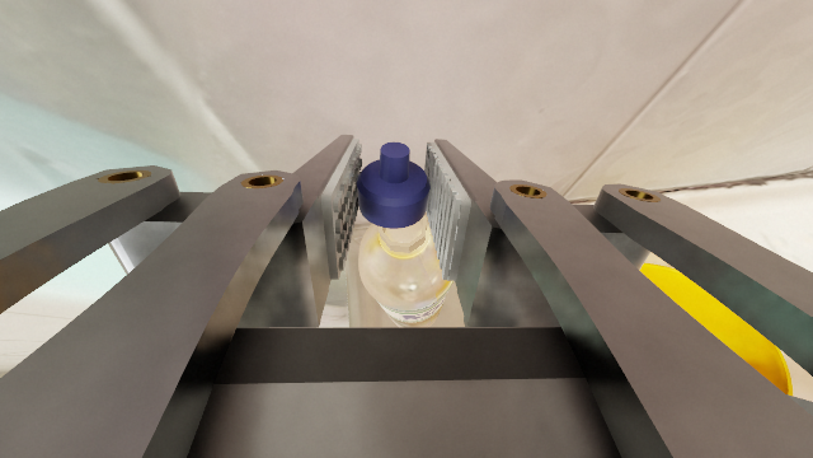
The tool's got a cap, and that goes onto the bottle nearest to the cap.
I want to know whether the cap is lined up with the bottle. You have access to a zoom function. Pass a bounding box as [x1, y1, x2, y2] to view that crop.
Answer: [320, 100, 480, 260]
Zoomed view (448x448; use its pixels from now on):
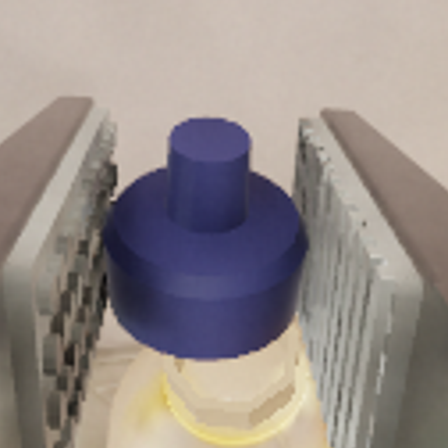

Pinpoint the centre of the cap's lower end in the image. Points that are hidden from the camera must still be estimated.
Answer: (204, 289)

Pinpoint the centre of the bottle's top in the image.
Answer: (232, 349)

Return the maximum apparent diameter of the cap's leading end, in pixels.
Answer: 192 px

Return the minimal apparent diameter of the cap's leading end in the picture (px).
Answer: 132 px

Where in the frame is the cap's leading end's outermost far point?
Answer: (191, 229)

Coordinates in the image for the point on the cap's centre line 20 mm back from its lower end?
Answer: (209, 154)

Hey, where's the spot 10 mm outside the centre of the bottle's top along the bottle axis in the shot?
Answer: (227, 315)

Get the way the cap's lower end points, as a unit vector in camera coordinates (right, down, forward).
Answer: [-0.06, 0.67, 0.74]

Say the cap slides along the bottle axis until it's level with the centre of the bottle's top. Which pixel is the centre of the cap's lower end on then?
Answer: (211, 330)

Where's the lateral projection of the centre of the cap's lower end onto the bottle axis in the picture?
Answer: (227, 309)

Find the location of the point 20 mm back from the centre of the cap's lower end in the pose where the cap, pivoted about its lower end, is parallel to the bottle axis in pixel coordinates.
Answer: (186, 191)

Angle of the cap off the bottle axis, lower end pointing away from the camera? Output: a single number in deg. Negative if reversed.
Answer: -16

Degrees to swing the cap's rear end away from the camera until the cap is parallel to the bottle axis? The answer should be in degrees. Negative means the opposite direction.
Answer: -16

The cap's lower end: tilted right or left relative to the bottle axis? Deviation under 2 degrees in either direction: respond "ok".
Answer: Left

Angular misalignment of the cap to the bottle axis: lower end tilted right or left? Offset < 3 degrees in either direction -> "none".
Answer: Left

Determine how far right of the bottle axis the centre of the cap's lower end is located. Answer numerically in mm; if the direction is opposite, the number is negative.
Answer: -2

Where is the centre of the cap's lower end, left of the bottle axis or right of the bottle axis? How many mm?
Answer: Left, 2 mm

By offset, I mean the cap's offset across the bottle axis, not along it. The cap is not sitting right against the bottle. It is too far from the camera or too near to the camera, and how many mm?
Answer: Too far from the camera, by 3 mm.
